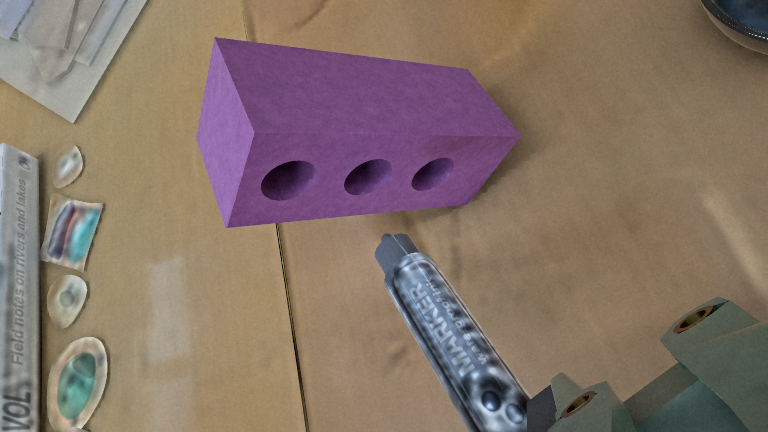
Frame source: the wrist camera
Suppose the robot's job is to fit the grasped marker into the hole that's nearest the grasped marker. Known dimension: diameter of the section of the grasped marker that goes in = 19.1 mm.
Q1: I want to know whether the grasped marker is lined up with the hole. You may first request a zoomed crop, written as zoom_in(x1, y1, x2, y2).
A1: zoom_in(210, 80, 550, 420)
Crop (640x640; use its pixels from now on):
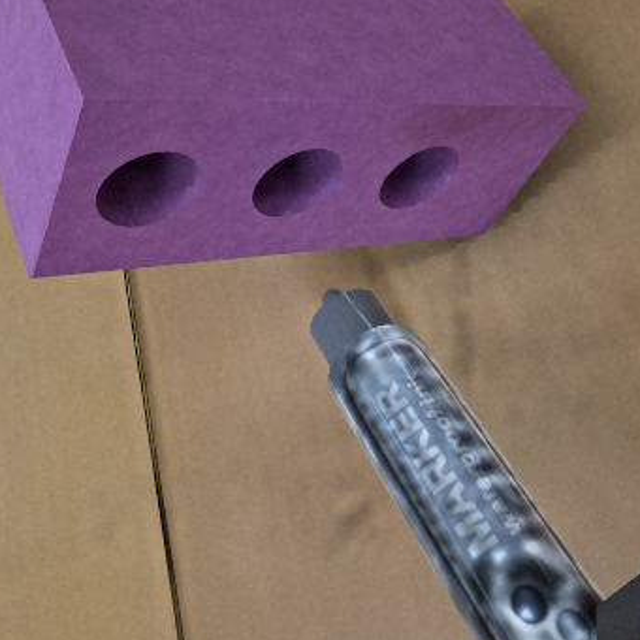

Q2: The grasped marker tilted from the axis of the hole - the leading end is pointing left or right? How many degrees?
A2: Left, 4 degrees

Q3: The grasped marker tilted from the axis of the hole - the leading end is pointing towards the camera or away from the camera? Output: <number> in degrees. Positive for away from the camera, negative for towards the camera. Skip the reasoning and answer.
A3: 11

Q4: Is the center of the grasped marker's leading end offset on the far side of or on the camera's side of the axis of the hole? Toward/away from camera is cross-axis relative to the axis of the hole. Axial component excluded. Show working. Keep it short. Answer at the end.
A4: Leading end at (328, 292), hole at (298, 183)
Gap along the axis ≈ 28.0 mm
Pushed straight in, it lands at (272, 187)
Its miss has a component of 8.8 px towards the camera
Scale that way ≈ 2.65 px/mm
Offset = 8.8 / 2.65 = 3.3 mm
Answer: Camera's side

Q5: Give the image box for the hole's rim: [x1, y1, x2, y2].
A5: [252, 148, 343, 216]

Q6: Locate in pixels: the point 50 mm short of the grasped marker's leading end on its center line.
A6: (460, 498)

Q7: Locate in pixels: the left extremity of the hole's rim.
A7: (254, 207)

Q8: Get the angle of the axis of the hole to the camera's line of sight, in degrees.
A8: 56 degrees

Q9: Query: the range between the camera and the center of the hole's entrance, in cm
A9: 19.5 cm

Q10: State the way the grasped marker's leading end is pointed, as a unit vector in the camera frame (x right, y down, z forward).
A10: [-0.43, -0.64, 0.64]
